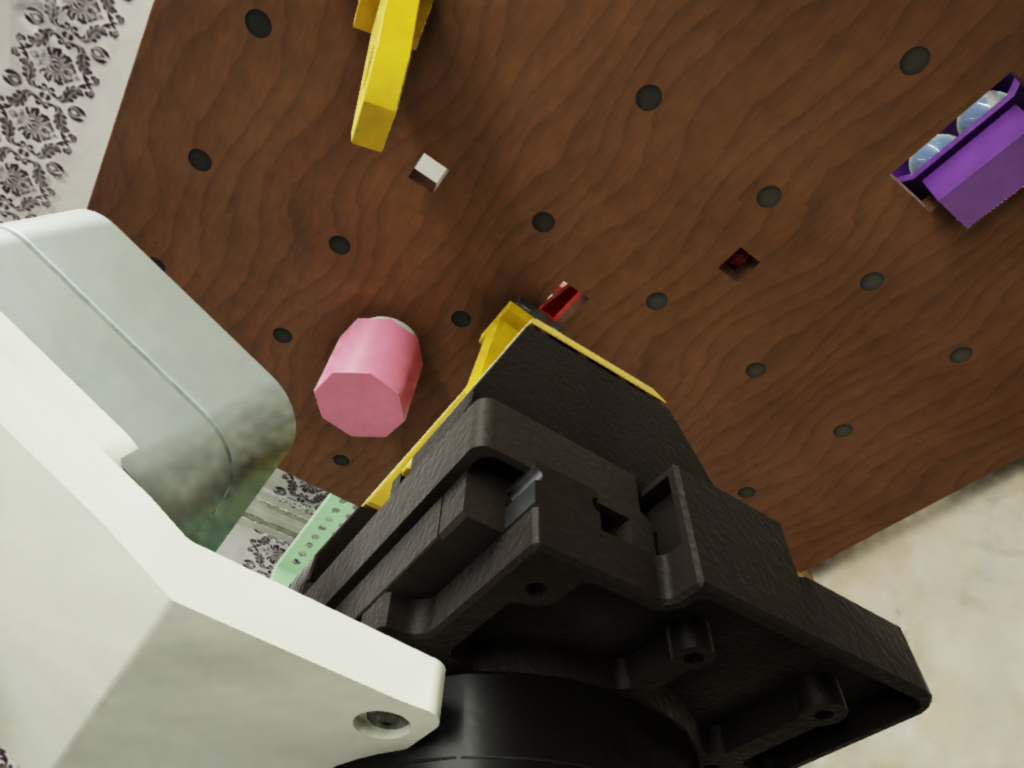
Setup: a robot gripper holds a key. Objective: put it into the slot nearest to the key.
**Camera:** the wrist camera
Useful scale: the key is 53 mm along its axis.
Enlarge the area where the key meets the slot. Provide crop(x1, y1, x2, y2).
crop(480, 240, 640, 400)
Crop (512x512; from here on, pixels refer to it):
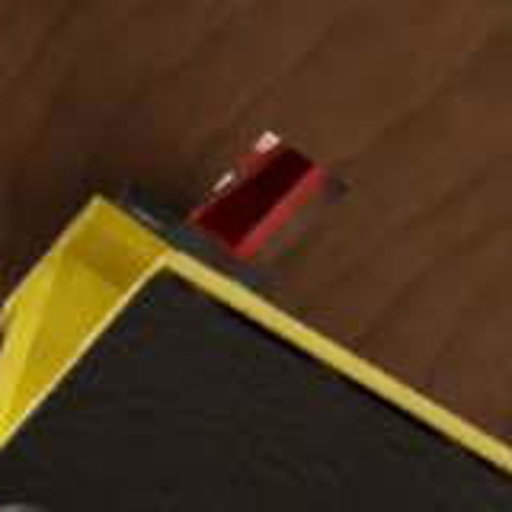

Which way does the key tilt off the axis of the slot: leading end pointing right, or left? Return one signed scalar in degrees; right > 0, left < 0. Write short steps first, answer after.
Leading end at (187, 244)
10 mm back along its center line: (172, 301)
If it were straight, that would be at (182, 312)
The difference has a component of 10.6 px left
At about 11.62 px/mm, that's 10.6 / 11.62 = 0.9 mm
Its tail end leans asin(0.9 / 10) = 5° that way, so its leading end points right
So: 5

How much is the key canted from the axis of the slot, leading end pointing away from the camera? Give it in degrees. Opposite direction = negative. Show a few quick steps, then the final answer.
If it were straight, the key would be seen about 36° from end-on
It's seen about 31° from end-on
Its tail end leans 36 - 31 = 5° closer to the camera, so its leading end points farther from the camera
So: 5

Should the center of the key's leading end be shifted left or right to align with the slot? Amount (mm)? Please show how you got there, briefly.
Leading end at (187, 244), slot at (245, 224)
Gap along the axis ≈ 2.2 mm
Pushed straight in, it lands at (188, 229)
Its miss has a component of 56.5 px left
Scale that way ≈ 11.11 px/mm
Offset = 56.5 / 11.11 = 5.1 mm
So: Right, 5.1 mm

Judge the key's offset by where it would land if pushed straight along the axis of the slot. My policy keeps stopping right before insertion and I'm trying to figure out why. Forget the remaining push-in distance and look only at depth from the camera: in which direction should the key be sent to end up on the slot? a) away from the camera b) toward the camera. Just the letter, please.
b

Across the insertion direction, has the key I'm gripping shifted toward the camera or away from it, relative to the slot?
It has shifted away from the camera.
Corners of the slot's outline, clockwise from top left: (269, 131), (348, 184), (223, 311), (146, 263)
